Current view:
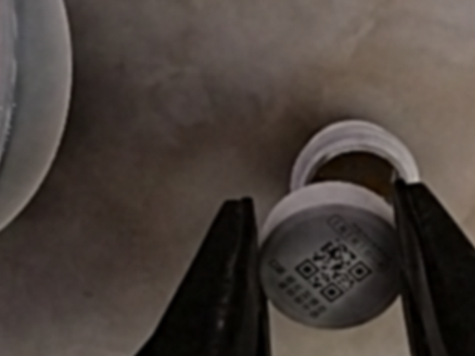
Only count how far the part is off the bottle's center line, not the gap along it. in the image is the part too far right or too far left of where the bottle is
too far left
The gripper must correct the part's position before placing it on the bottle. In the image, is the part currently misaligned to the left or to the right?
To the left
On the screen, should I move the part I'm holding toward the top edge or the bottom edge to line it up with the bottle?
top
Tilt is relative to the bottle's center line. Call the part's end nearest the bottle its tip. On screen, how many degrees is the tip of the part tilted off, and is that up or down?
9°, up
